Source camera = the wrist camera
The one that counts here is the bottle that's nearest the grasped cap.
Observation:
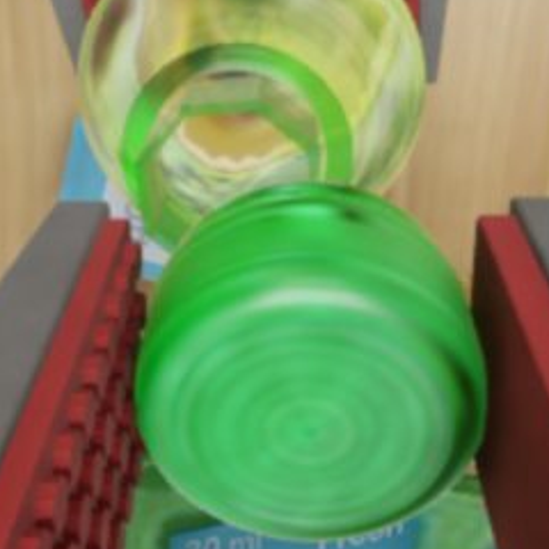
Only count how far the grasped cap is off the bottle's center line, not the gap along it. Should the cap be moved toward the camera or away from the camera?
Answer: toward the camera
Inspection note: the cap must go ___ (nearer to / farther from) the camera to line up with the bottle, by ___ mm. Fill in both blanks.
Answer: Nearer to, 2 mm
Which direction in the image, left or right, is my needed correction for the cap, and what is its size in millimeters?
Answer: Left, 9 mm
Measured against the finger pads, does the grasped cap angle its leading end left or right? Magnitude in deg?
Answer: 0°
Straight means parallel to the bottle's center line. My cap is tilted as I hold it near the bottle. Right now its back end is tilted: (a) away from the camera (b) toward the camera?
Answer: a
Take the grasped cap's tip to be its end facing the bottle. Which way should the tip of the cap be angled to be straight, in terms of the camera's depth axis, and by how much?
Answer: Away from the camera, 10°
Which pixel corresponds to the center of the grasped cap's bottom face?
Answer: (306, 302)
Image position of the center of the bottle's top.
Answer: (229, 191)
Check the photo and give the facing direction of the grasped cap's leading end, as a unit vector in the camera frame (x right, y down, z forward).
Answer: [0.06, -0.45, 0.89]
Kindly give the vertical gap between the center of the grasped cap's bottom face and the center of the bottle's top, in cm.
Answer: 2.4 cm
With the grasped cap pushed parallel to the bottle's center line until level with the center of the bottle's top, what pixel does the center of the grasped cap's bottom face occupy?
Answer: (303, 214)
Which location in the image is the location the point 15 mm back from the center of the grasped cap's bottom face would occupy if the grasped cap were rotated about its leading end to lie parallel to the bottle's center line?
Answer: (309, 386)
